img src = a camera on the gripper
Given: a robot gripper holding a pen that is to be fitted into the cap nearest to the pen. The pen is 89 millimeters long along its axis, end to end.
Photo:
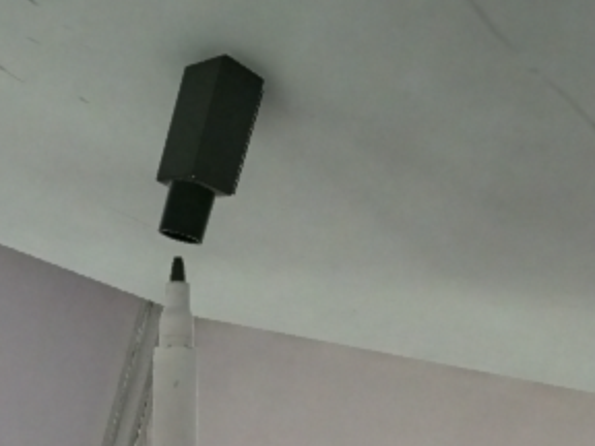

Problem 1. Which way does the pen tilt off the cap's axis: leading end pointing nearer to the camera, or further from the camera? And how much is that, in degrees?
0°
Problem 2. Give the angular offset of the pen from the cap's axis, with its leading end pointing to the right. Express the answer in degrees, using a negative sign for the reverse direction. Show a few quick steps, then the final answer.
Leading end at (178, 256)
30 mm back along its center line: (175, 405)
If it were straight, that would be at (139, 400)
The difference has a component of 35.9 px to the right
At about 4.92 px/mm, that's 35.9 / 4.92 = 7.3 mm
Its rear end leans asin(7.3 / 30) = 14° that way, so its leading end points to the left
So: -14
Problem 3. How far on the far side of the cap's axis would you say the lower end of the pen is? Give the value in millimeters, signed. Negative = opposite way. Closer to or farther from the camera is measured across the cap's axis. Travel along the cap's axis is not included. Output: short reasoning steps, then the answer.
Leading end at (178, 256), cap at (180, 237)
Gap along the axis ≈ 3.4 mm
Pushed straight in, it lands at (182, 240)
Its miss has a component of 2.1 px further from the camera
Scale that way ≈ 0.94 px/mm
Offset = 2.1 / 0.94 = 2.2 mm
So: 2.2
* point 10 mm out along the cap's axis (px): (166, 286)
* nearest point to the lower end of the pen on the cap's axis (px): (175, 254)
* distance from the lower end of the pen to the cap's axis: 2.4 mm
